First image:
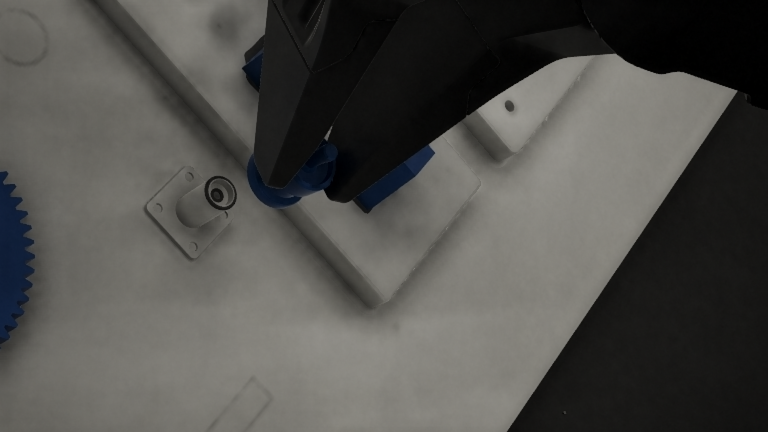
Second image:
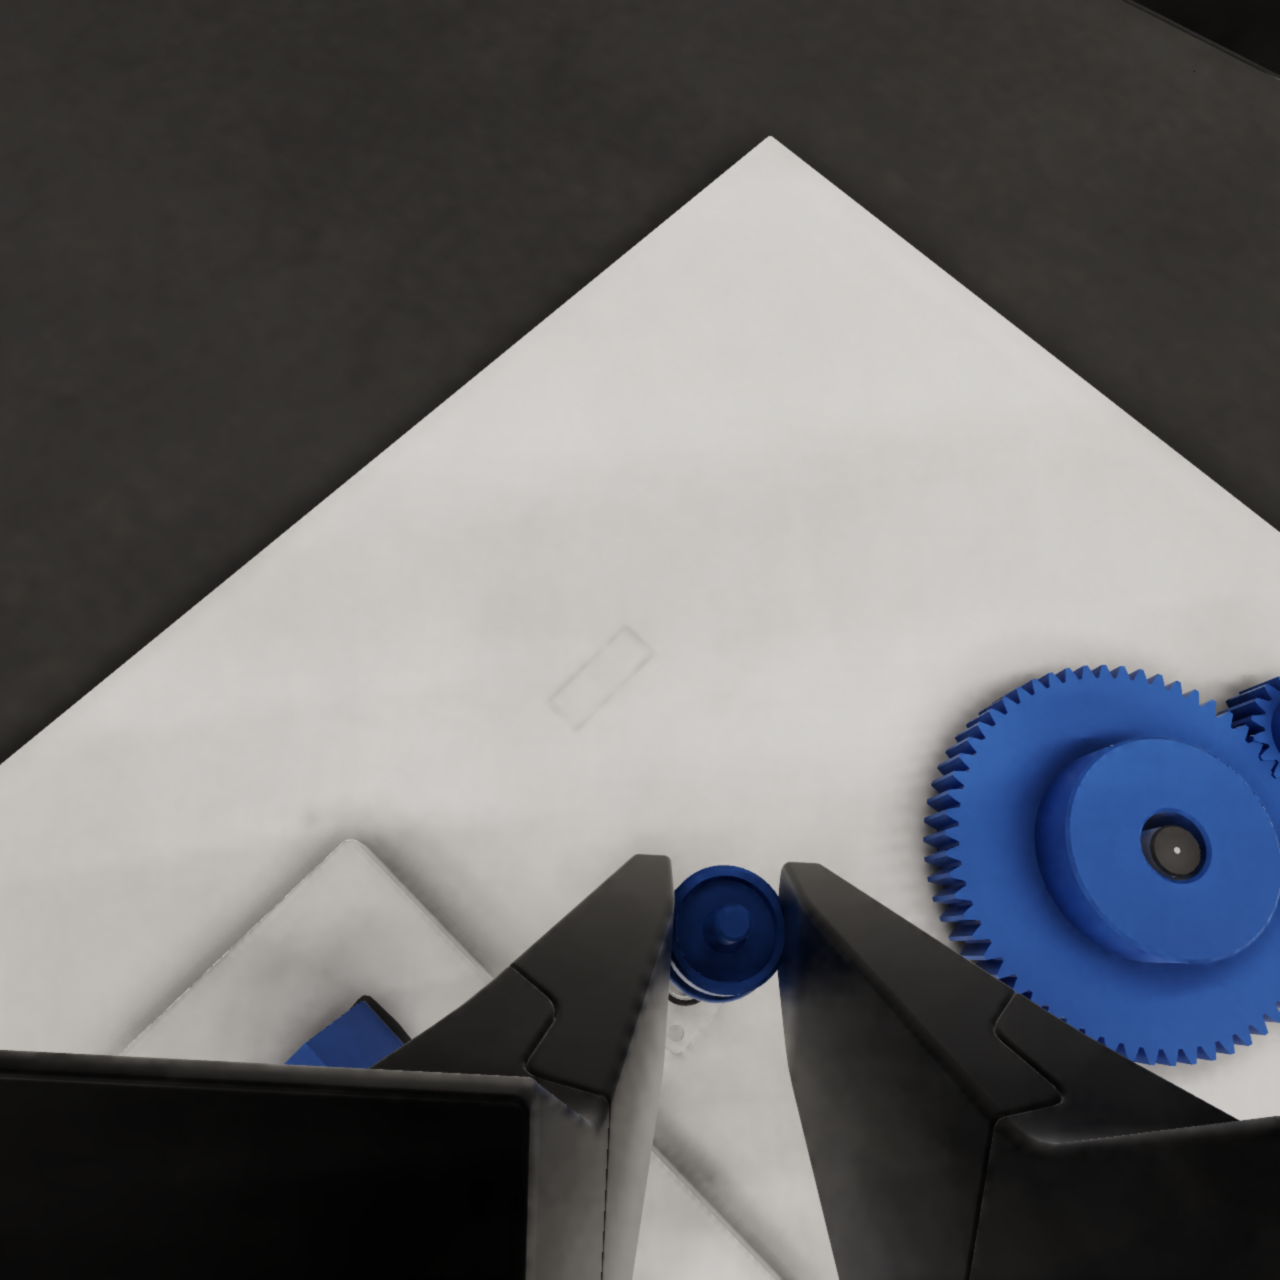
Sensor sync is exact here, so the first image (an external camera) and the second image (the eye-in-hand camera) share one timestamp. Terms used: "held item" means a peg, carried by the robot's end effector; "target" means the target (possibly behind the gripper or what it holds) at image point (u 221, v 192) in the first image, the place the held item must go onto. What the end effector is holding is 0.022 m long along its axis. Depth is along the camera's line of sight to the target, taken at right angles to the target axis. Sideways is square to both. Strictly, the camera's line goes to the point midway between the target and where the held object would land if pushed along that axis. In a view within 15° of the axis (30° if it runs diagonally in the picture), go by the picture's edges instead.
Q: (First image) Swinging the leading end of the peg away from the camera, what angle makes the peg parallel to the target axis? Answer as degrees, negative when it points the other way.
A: +1
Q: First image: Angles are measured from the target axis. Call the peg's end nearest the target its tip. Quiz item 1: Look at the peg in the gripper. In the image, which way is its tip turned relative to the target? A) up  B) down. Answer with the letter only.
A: A
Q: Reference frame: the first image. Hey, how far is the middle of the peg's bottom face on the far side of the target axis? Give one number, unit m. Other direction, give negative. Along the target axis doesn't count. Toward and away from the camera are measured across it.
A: -0.0029
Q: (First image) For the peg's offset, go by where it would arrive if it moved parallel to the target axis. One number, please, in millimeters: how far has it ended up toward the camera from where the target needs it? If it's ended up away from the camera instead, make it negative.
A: +2.9 mm
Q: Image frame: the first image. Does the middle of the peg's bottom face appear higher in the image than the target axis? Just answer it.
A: No
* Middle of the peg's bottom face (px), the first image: (273, 177)
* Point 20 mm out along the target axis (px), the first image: (264, 166)
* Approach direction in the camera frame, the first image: [-0.56, 0.28, 0.78]
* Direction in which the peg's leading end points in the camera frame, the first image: [-0.60, 0.22, 0.77]
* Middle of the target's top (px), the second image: (685, 974)
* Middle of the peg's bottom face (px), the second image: (714, 939)
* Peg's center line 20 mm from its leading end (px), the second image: (732, 923)
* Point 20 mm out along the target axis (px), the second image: (704, 976)
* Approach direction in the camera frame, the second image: [-0.07, 0.31, 0.95]
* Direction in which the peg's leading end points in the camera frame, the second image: [-0.02, 0.37, 0.93]
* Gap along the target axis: 0.0249 m
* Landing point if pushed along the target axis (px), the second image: (689, 942)
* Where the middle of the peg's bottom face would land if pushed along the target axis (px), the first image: (219, 209)
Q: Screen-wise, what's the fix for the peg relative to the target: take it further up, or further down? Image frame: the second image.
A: Take it further down on the screen.
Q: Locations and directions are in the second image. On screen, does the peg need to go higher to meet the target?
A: No
